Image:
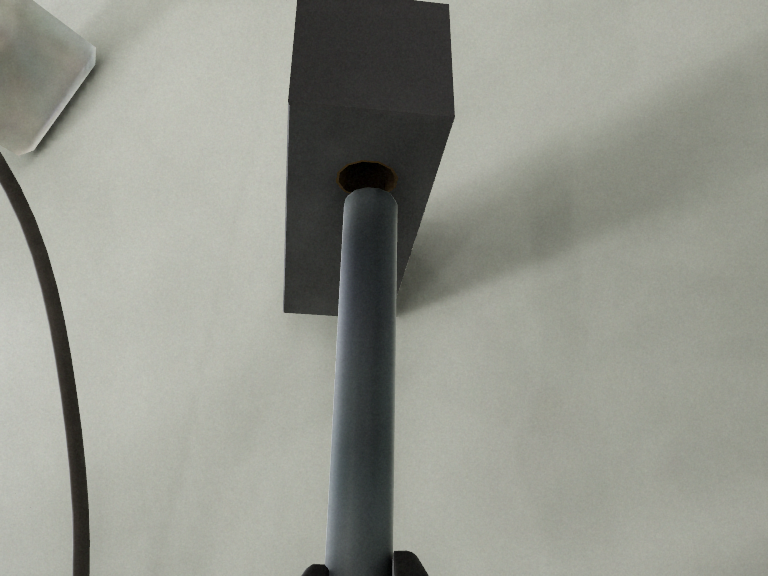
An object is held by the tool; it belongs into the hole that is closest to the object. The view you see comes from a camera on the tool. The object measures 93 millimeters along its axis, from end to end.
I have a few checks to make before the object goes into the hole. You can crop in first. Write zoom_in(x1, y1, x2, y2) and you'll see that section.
zoom_in(220, 100, 530, 410)
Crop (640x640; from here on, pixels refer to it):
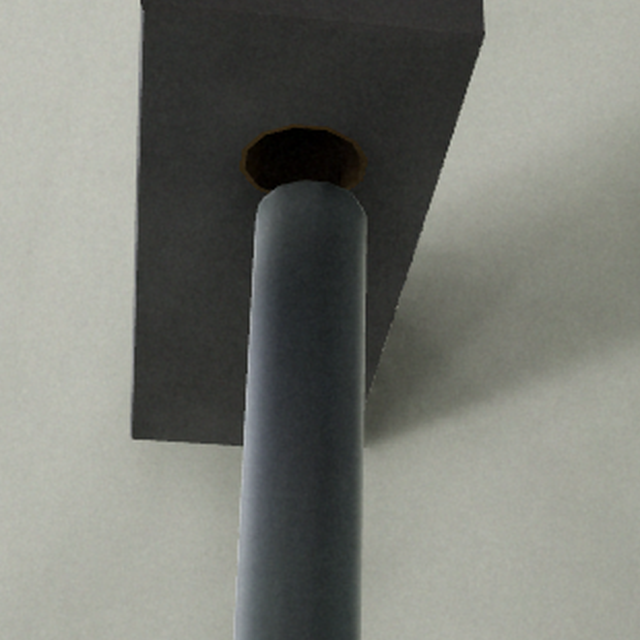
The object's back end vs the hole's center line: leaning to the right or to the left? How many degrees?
left, 1°
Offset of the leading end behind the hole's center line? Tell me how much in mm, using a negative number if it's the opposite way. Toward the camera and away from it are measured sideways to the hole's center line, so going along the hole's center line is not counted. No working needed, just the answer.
2.3
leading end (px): [311, 205]
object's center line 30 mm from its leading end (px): [300, 515]
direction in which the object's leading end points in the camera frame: [0.02, -0.89, 0.46]
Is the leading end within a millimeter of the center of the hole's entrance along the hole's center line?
no
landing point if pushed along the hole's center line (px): [311, 180]
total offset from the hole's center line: 2.4 mm
